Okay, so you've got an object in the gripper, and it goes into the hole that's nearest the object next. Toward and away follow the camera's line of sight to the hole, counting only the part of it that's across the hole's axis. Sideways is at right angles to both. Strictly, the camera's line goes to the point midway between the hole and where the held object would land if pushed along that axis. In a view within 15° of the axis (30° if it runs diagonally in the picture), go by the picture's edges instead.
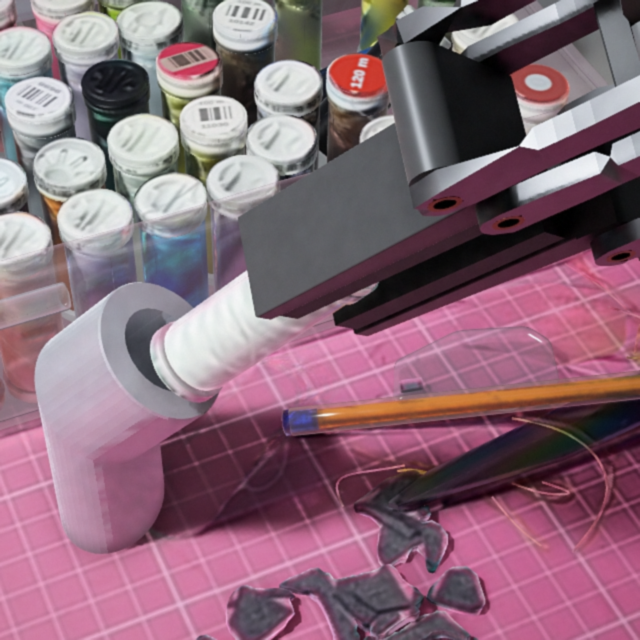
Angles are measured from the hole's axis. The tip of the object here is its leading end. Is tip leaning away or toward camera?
toward
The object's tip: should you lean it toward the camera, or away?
away
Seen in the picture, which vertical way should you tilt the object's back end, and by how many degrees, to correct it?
Down, 2°
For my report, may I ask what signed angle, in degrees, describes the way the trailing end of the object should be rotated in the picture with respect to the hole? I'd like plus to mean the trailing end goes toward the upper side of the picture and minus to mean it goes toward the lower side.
-2°
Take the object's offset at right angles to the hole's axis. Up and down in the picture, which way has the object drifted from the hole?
Down
